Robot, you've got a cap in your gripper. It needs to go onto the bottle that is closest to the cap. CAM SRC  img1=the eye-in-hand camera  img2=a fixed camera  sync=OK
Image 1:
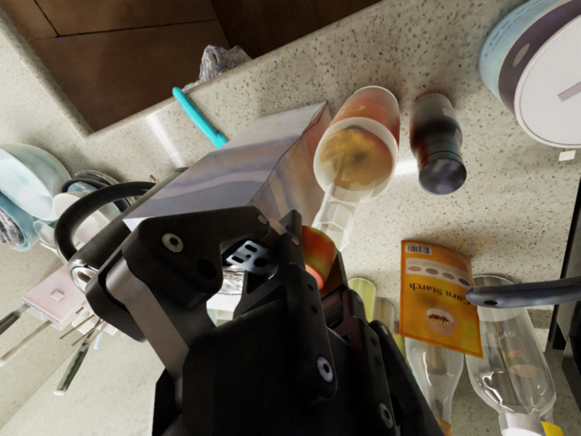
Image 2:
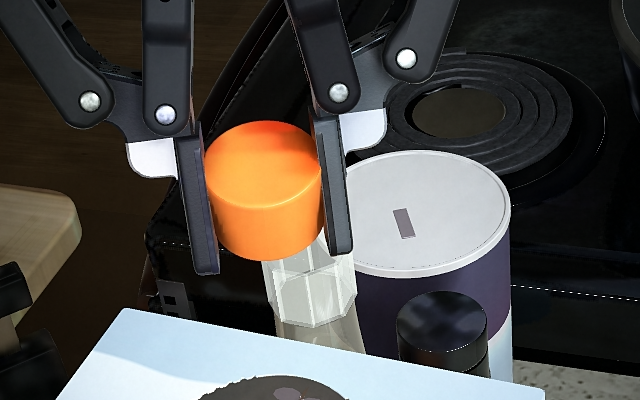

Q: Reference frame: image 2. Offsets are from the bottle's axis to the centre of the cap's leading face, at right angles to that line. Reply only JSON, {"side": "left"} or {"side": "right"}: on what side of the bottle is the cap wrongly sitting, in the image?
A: {"side": "left"}
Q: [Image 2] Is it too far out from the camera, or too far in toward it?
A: Too far in toward the camera, 1.8 mm.
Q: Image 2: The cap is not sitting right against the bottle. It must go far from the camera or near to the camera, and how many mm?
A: Far from the camera, by 1.8 mm.
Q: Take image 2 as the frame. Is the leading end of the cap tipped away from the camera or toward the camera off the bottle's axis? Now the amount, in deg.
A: 11.9° away
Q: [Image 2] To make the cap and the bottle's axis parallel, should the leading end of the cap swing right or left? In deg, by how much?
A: 1.6° right
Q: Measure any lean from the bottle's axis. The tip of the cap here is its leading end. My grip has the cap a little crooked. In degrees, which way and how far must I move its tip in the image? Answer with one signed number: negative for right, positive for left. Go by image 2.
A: -1.6°
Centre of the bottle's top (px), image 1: (329, 236)
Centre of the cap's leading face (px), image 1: (312, 243)
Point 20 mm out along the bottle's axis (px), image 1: (321, 259)
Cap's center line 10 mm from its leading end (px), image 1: (305, 256)
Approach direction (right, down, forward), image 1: [0.32, -0.60, 0.74]
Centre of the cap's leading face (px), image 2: (269, 218)
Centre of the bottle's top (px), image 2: (305, 247)
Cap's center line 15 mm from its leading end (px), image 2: (264, 181)
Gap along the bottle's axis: 13.2 mm
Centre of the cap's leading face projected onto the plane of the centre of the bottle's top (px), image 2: (275, 256)
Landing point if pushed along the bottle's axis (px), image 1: (317, 228)
